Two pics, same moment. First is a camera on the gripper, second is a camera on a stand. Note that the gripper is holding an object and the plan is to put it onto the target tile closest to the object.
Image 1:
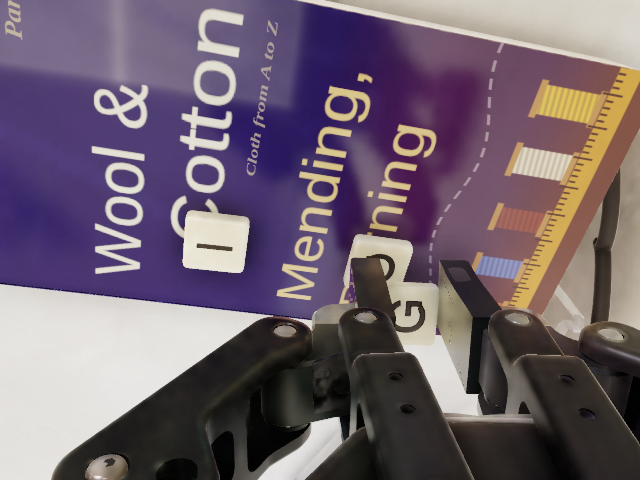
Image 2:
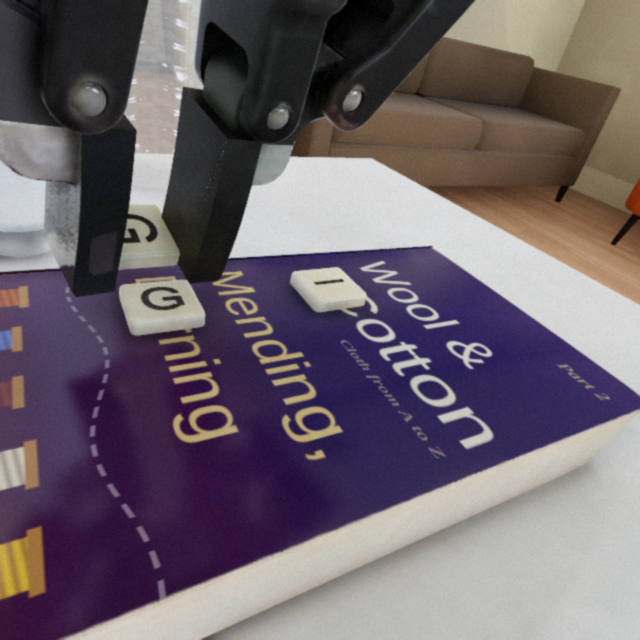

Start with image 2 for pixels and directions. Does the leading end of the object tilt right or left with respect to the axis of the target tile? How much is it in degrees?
Left, 10°
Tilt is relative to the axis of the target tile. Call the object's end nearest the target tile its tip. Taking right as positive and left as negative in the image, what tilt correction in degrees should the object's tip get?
10°
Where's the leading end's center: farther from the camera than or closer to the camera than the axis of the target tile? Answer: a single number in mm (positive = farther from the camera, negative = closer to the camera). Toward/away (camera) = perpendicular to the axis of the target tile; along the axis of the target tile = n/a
3.1
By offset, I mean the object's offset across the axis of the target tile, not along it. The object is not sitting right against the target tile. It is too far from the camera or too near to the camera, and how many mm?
Too far from the camera, by 3.1 mm.
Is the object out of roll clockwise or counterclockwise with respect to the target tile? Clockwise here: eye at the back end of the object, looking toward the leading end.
Counterclockwise
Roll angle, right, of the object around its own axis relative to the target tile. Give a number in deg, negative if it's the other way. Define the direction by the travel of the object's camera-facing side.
8
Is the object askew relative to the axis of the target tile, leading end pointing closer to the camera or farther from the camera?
Farther
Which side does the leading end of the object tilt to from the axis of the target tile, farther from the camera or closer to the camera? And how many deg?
Farther, 16°
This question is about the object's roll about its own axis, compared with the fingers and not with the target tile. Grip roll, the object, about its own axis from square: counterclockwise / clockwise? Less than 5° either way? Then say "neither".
neither
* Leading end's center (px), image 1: (404,311)
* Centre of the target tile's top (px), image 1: (378,268)
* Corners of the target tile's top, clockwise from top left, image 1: (356,239), (415,247), (399,295), (343,289)
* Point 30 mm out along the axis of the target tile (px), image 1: (395,330)
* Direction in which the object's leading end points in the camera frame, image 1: [-0.01, -0.24, 0.97]
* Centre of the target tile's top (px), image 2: (161,298)
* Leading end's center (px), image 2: (130,241)
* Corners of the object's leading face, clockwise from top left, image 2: (78,215), (155,215), (179,265), (100,271)
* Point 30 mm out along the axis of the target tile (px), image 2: (161,191)
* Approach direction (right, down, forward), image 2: [-0.19, 0.82, 0.55]
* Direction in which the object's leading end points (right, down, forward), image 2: [-0.42, 0.62, 0.66]
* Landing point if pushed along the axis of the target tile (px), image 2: (132,292)
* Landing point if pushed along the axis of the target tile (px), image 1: (395,282)
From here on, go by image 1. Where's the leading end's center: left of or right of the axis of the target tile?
Right
